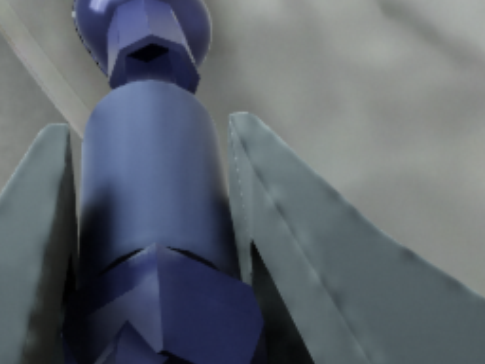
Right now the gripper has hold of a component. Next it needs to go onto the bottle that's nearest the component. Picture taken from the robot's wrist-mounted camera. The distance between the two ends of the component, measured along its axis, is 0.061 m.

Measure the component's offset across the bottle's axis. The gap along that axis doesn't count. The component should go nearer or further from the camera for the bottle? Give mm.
Nearer, 4 mm.

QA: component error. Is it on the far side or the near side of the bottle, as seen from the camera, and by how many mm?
Far side, 4 mm

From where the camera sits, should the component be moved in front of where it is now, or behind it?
in front

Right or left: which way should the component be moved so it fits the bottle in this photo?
right

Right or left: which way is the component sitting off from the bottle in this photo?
left

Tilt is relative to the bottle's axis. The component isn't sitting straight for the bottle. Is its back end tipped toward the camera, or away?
Away
